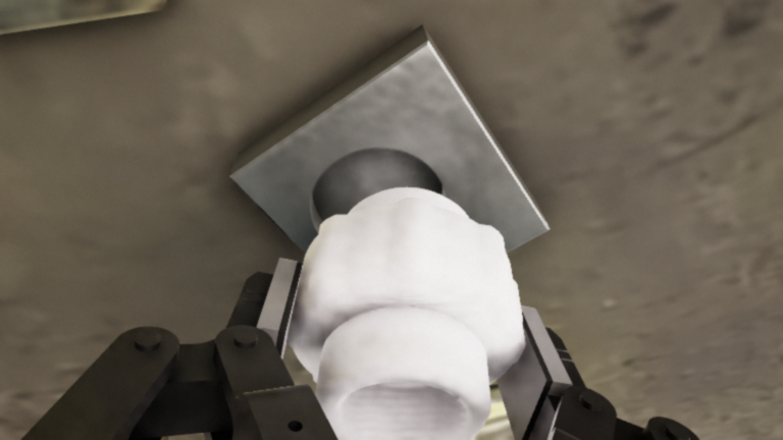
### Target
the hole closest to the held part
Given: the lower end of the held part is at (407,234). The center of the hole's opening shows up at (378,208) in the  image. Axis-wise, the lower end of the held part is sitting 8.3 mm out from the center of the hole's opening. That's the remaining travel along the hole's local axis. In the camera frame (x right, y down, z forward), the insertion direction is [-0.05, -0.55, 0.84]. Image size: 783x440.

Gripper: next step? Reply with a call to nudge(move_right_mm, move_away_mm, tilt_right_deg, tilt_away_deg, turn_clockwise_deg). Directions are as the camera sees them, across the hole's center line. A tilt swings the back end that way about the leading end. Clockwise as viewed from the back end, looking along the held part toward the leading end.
nudge(-8.7, -5.5, 6, -8, 0)
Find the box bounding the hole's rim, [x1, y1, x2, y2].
[310, 147, 446, 262]
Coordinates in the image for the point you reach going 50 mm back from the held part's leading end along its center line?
(403,366)
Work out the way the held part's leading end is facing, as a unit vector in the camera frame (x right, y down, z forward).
[0.04, -0.67, 0.74]
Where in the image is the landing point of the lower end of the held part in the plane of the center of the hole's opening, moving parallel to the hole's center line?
(405,220)
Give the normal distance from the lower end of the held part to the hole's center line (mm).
10.3 mm
